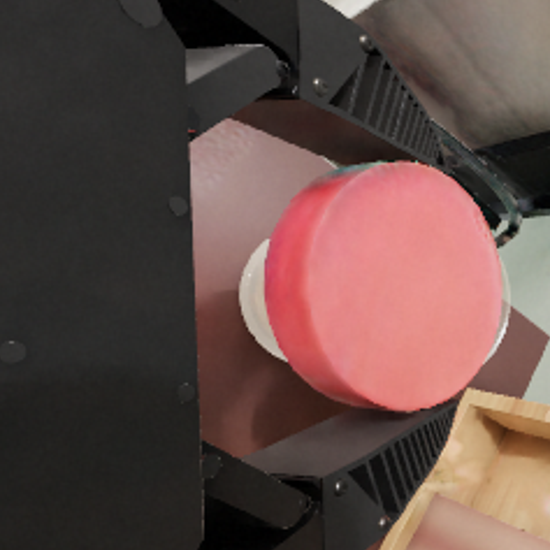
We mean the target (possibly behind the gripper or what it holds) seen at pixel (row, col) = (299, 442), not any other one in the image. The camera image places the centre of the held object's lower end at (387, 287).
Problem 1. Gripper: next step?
Tilt the held object's back end 13.5 deg toward the camera, pivoting on its leading end. Shift the held object 3.7 mm down in the image and 32.1 mm away from the camera. Then push it straight on.
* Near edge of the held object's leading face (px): (262, 282)
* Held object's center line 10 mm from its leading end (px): (411, 287)
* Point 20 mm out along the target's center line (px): (475, 300)
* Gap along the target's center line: 20.5 mm
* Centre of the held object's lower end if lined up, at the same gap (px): (476, 301)
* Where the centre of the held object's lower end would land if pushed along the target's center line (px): (355, 287)
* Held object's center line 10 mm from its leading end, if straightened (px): (404, 287)
